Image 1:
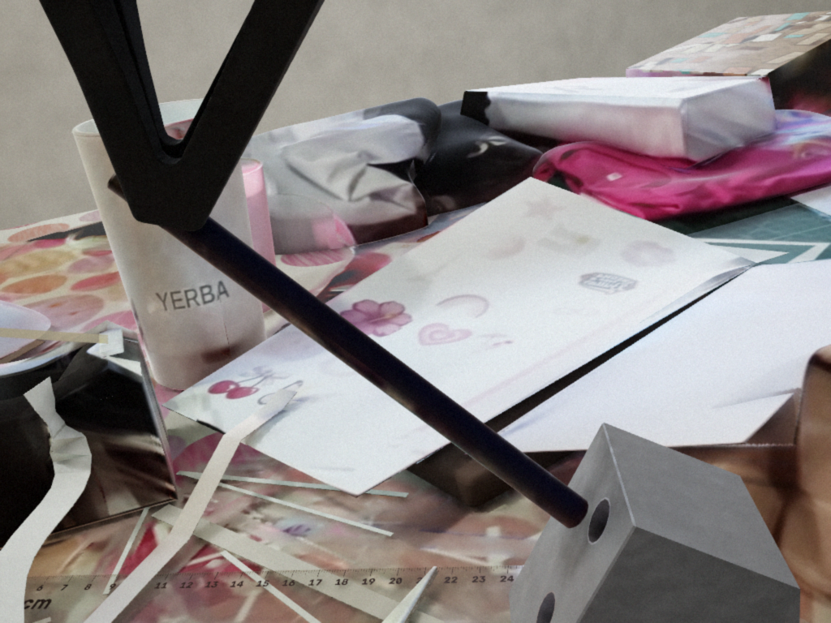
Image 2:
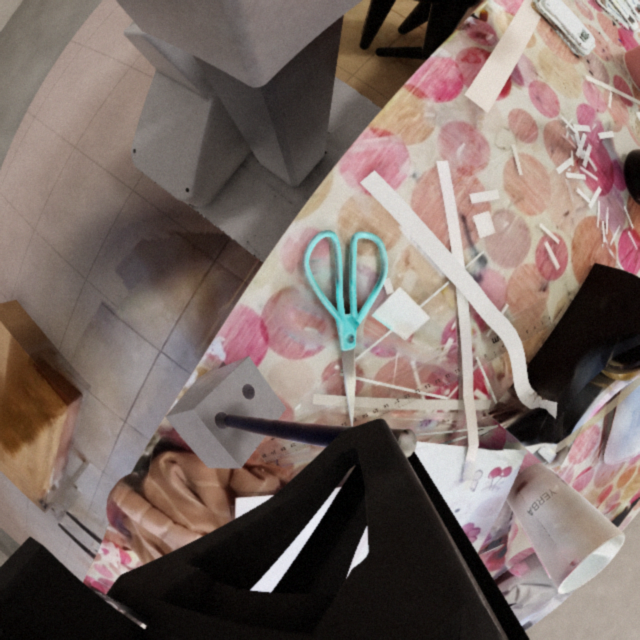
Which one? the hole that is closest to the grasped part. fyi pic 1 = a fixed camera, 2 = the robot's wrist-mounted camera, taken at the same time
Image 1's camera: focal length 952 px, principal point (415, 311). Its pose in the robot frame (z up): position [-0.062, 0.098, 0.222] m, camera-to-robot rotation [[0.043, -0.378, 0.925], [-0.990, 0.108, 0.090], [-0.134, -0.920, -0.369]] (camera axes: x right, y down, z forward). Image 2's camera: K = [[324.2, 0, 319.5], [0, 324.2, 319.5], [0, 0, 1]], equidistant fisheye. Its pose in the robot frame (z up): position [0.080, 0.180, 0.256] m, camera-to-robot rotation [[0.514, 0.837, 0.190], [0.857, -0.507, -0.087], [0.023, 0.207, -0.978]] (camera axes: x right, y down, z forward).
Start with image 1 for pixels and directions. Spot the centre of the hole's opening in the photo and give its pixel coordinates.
(598, 520)

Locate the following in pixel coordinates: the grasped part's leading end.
(577, 514)

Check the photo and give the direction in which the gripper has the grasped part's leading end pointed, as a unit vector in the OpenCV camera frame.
[0.77, 0.59, 0.23]

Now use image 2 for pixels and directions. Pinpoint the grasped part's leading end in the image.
(230, 420)

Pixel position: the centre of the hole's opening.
(222, 420)

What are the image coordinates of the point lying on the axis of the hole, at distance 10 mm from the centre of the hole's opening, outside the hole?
(231, 418)

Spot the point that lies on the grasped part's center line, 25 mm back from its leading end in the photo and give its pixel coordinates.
(245, 423)

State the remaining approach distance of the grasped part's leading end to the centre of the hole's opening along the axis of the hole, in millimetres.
4 mm

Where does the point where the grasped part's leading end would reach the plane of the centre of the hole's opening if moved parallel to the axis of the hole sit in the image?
(226, 421)

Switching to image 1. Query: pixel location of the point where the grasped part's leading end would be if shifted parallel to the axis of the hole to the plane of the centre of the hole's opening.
(594, 521)

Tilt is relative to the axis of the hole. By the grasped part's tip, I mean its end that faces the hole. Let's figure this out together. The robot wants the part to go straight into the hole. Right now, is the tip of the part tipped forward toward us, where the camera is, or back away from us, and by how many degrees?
Back away from us, 10 degrees.

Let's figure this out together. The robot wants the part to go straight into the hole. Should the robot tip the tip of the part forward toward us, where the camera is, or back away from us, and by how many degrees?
Forward toward us, 10 degrees.

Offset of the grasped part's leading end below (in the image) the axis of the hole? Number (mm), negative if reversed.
0

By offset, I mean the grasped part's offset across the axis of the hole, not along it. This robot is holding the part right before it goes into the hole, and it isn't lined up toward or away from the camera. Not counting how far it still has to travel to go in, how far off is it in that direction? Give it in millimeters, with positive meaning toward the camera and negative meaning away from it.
-3 mm

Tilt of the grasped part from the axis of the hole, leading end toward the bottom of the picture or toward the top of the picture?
Down

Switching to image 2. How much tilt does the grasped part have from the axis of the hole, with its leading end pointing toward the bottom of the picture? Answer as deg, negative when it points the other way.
-8

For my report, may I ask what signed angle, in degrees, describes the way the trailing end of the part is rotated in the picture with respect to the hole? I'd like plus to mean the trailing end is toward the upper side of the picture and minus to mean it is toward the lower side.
-8°
